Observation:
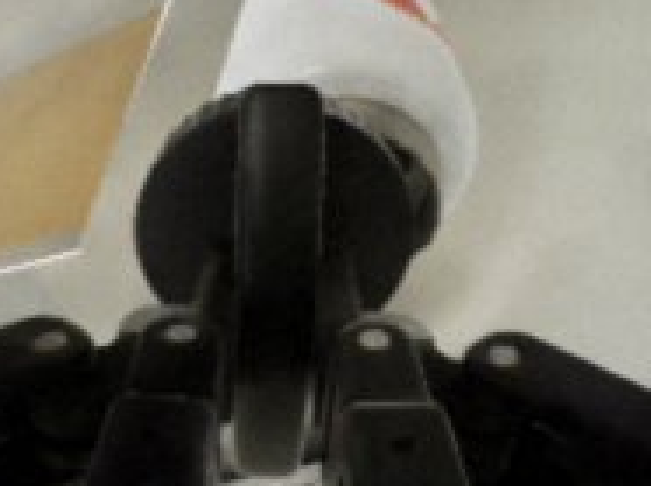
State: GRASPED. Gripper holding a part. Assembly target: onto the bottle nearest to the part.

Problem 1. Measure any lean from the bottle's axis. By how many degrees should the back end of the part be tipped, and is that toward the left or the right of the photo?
4°, toward the left.
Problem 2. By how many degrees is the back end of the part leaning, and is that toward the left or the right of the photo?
4°, toward the right.
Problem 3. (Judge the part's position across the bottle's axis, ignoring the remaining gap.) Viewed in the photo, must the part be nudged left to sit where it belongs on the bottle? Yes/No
No
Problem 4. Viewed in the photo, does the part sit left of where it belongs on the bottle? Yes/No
Yes
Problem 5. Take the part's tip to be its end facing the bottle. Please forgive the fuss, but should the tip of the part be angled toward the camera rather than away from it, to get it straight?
Yes
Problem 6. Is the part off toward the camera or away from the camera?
toward the camera
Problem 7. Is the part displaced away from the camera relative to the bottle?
No
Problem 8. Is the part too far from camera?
No
